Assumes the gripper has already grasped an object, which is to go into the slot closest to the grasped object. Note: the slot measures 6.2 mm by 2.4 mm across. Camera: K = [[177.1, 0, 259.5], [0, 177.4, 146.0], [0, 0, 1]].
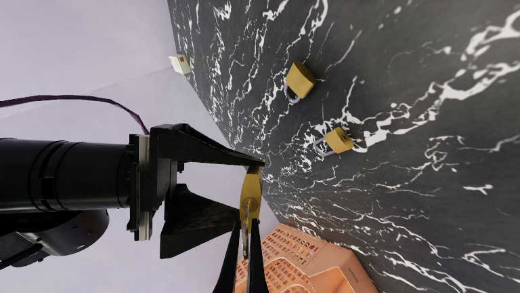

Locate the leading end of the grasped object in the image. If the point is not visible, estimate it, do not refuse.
(247, 206)
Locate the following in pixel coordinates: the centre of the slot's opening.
(250, 204)
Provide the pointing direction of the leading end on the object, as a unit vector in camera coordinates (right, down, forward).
[-0.04, -0.24, 0.97]
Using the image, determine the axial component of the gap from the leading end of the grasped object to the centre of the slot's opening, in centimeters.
0.3 cm
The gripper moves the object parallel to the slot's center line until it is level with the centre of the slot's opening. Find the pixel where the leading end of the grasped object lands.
(247, 204)
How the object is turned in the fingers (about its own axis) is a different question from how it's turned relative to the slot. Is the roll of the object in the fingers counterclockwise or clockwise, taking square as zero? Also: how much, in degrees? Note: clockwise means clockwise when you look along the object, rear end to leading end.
Unclear from this view: probably between 4.0° clockwise and 31.0° counterclockwise. A closer look or another angle would help.
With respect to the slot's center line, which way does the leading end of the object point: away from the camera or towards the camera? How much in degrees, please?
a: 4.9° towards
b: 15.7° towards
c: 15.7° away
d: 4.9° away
a
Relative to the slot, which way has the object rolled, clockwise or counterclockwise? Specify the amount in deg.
Unclear from this view: somewhere between 4.0° counterclockwise and 39.0° counterclockwise. I'd look again from closer, or from another side.
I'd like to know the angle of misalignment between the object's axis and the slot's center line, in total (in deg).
7.8°
